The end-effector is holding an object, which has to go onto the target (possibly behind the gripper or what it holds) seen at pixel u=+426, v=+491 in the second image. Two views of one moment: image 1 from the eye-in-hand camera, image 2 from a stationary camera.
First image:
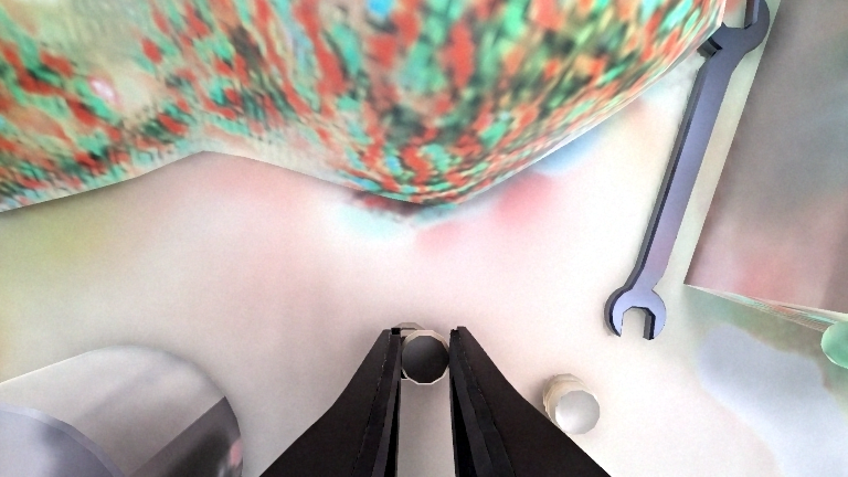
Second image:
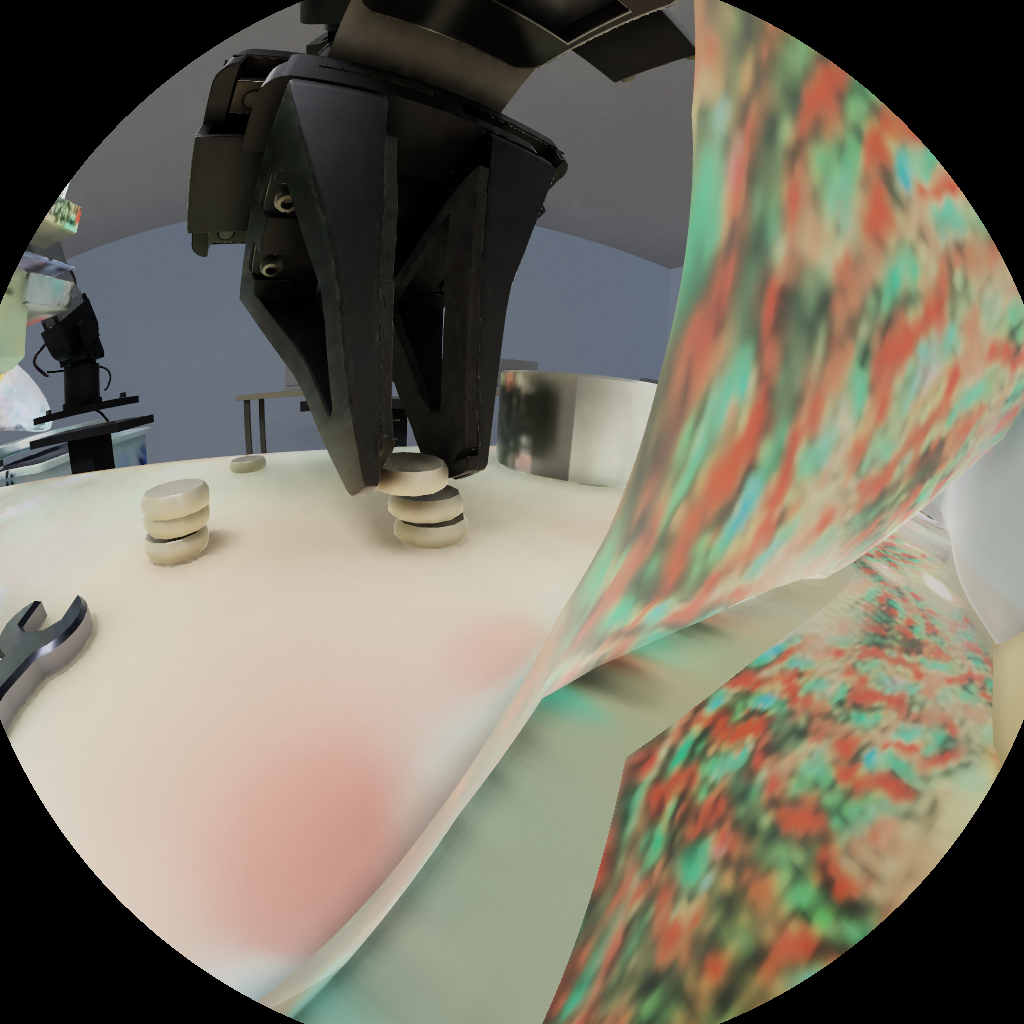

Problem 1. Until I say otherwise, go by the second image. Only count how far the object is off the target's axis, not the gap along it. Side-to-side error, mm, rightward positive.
-4 mm

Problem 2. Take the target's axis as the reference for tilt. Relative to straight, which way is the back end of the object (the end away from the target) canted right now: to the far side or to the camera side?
Camera side

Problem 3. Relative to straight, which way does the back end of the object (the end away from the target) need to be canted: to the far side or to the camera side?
Far side

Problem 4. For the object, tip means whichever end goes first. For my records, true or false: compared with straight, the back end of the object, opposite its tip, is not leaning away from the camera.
True

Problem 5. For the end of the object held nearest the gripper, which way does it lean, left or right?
right

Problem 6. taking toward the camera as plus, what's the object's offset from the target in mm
+4 mm

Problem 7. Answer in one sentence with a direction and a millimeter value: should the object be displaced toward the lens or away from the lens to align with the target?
It should be displaced 4 mm away from the lens.
